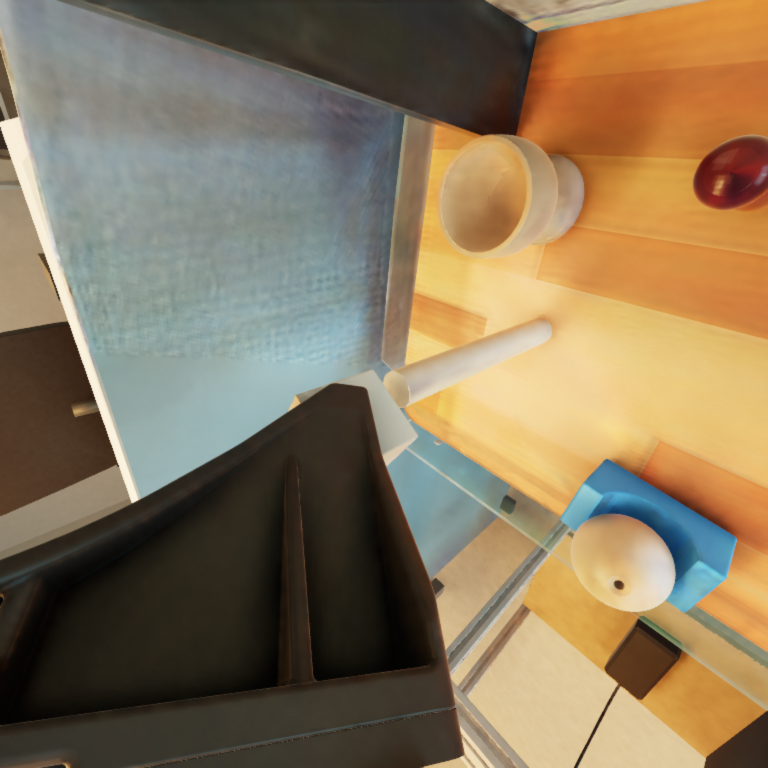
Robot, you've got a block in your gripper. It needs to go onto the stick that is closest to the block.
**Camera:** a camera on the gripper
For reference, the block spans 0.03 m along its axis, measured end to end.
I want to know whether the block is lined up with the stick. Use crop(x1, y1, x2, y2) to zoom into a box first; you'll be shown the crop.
crop(290, 330, 460, 500)
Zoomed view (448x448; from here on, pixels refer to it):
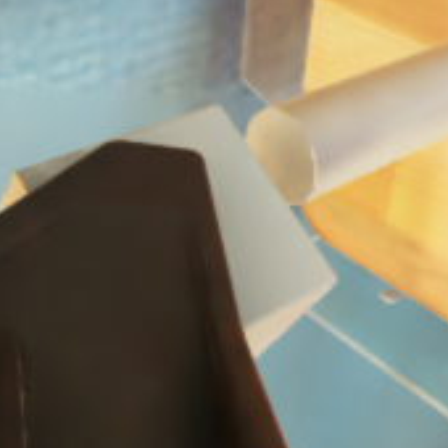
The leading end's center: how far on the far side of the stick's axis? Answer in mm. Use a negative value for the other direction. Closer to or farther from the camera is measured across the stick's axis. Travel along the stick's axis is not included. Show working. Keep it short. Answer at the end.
Leading end at x=233, y=241, stick at x=278, y=157
Gap along the axis ≈ 14.9 mm
Pushed straight on, it lands at x=309, y=205
Its miss has a component of 8.8 px towards the camera
Scale that way ≈ 4.41 px/mm
Offset = 8.8 / 4.41 = 2.0 mm
Answer: -2.0
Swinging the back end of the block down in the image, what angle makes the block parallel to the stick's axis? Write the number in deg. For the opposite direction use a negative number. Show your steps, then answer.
Leading end at x=233, y=241
10 mm back along its center line: x=175, y=267
If it were straight, that would be at x=175, y=267
The difference has a component of 0.9 px up in the image
At about 7.78 px/mm, that's 0.9 / 7.78 = 0.1 mm
Its back end leans asin(0.1 / 10) = 1° that way, so its leading end points down in the image
Answer: +1
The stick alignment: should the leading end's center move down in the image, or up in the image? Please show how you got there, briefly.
Leading end at x=233, y=241, stick at x=278, y=157
Gap along the axis ≈ 14.9 mm
Pushed straight on, it lands at x=309, y=205
Its miss has a component of 56.0 px down in the image
Scale that way ≈ 6.88 px/mm
Offset = 56.0 / 6.88 = 8.1 mm
Answer: Up
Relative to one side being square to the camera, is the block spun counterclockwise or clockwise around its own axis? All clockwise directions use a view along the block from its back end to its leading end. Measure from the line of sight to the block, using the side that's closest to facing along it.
Counterclockwise
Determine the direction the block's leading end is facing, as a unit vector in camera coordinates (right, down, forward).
[0.74, -0.28, 0.62]
